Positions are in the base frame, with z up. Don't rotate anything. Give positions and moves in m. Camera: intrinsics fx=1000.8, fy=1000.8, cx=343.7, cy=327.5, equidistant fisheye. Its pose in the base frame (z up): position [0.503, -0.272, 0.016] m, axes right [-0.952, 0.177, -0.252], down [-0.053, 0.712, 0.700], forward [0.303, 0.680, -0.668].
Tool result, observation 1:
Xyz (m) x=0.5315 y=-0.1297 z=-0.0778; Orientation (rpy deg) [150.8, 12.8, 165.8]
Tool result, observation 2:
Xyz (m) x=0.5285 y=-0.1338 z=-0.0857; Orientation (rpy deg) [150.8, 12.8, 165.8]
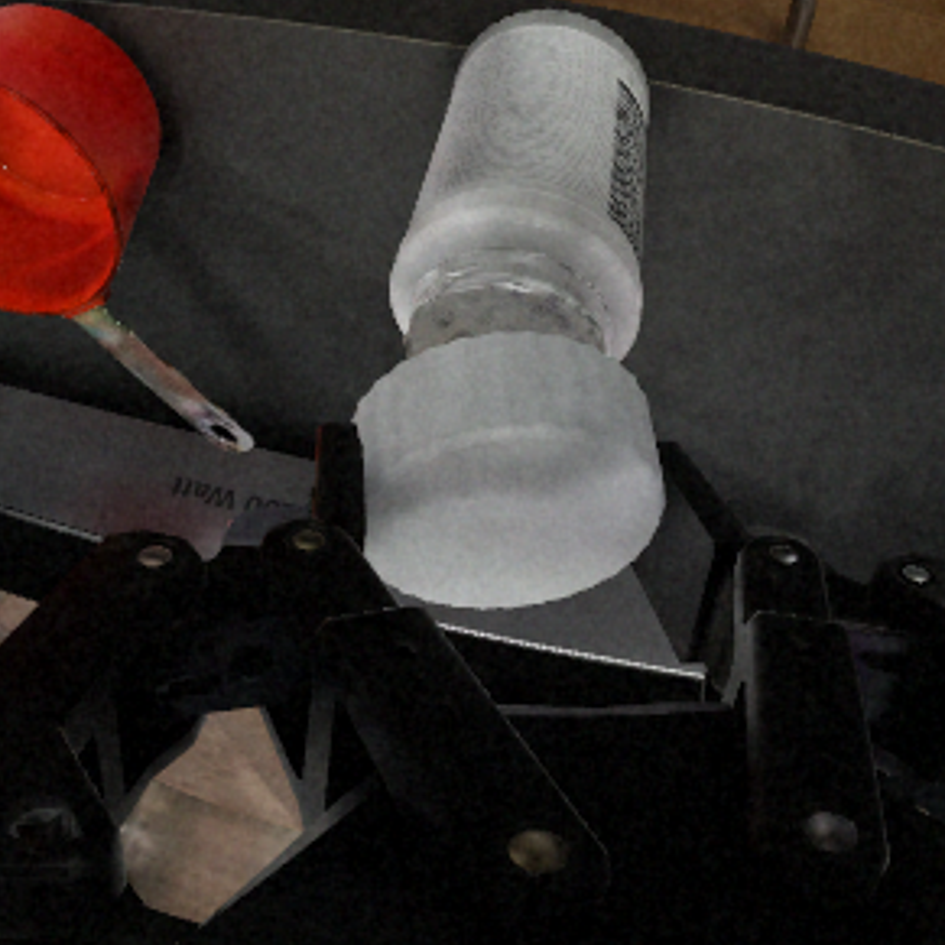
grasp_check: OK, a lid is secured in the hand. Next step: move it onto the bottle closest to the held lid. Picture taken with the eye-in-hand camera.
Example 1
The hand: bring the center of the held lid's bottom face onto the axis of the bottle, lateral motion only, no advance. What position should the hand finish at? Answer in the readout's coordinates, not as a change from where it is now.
x=0.5329 y=-0.1226 z=-0.0857
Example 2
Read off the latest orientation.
[150.8, 12.8, 165.8]
